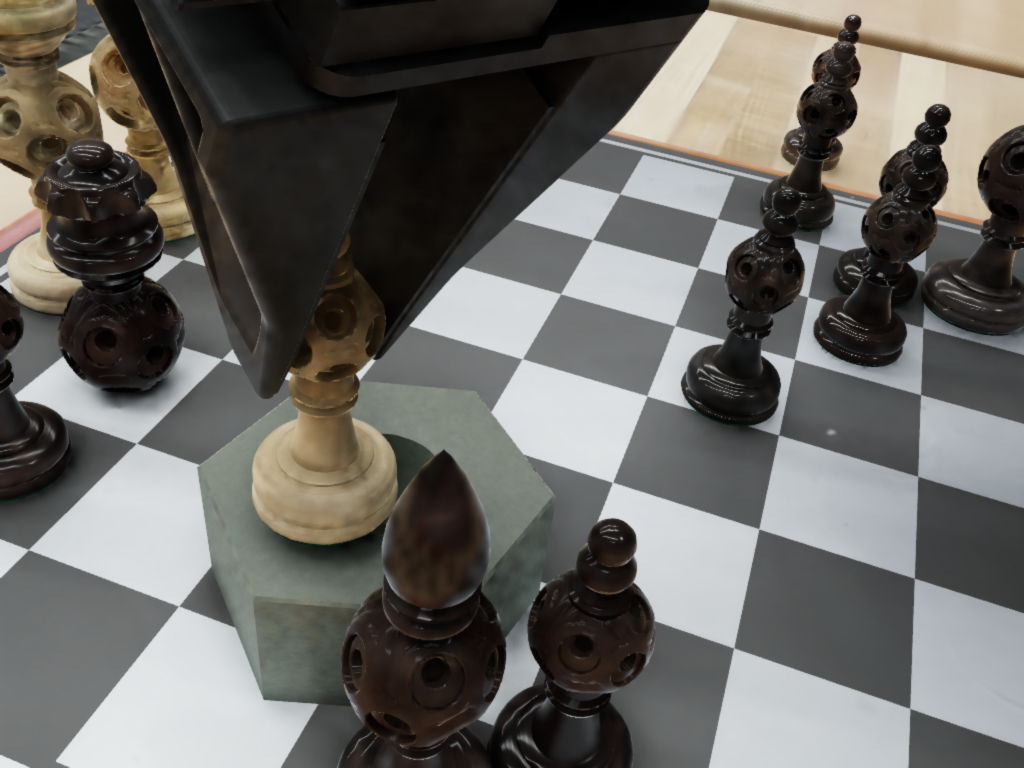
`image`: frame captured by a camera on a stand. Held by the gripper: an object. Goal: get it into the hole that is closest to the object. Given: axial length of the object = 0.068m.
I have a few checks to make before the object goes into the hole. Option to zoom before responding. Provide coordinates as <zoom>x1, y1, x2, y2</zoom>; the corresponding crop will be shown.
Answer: <zoom>170, 280, 600, 710</zoom>
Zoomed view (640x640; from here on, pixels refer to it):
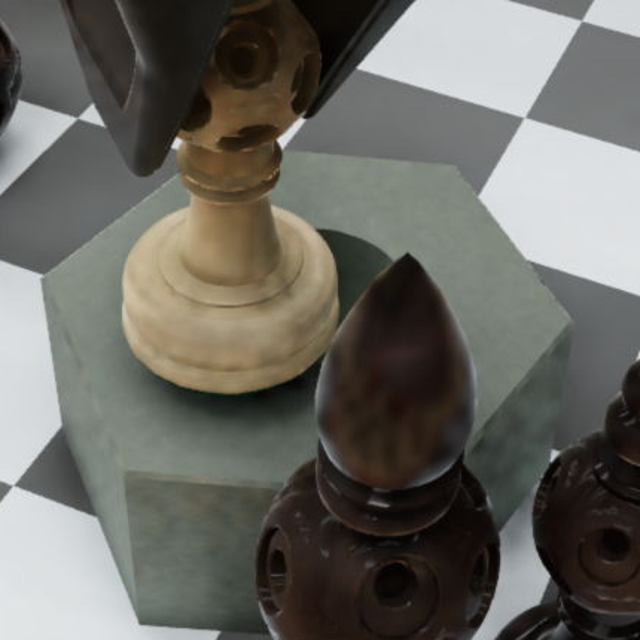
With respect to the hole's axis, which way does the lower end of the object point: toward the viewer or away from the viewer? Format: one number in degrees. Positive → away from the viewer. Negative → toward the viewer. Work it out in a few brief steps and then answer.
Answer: If it were straight, the object would be seen about 44° from end-on
It's seen about 44° from end-on
Its rear end leans 44 - 44 = 0°
So: 0
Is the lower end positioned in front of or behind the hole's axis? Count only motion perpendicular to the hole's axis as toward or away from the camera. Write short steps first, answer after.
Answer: Lower end at (232, 318), hole at (310, 298)
Gap along the axis ≈ 4.5 mm
Pushed straight in, it lands at (233, 342)
Its miss has a component of 41.7 px toward the viewer
Scale that way ≈ 5.22 px/mm
Offset = 41.7 / 5.22 = 8.0 mm
So: in front
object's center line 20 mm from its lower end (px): (230, 206)
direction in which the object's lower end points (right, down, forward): [-0.10, 0.77, 0.62]
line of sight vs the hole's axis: 45°
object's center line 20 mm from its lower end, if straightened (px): (229, 207)
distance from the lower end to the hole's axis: 13.2 mm
